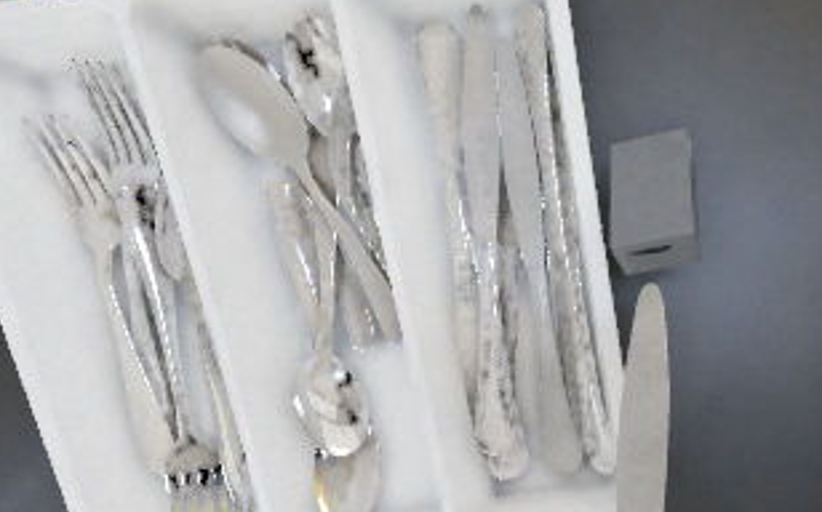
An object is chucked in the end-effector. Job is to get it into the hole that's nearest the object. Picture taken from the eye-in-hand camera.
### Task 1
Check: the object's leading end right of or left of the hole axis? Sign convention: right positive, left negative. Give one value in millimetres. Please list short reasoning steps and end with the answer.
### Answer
Leading end at (650,283), hole at (649,251)
Gap along the axis ≈ 18.8 mm
Pushed straight in, it lands at (649,243)
Its miss has a component of 0.4 px right
Scale that way ≈ 2.46 px/mm
Offset = 0.4 / 2.46 = 0.2 mm
Answer: 0.2

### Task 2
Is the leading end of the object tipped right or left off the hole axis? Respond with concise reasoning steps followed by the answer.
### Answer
Leading end at (650,283)
50 mm back along its center line: (646,406)
If it were straight, that would be at (654,406)
The difference has a component of 7.9 px left
At about 2.85 px/mm, that's 7.9 / 2.85 = 2.8 mm
Its back end leans asin(2.8 / 50) = 3° that way, so its leading end points right
Answer: Right

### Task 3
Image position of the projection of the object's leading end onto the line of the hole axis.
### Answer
(650,291)
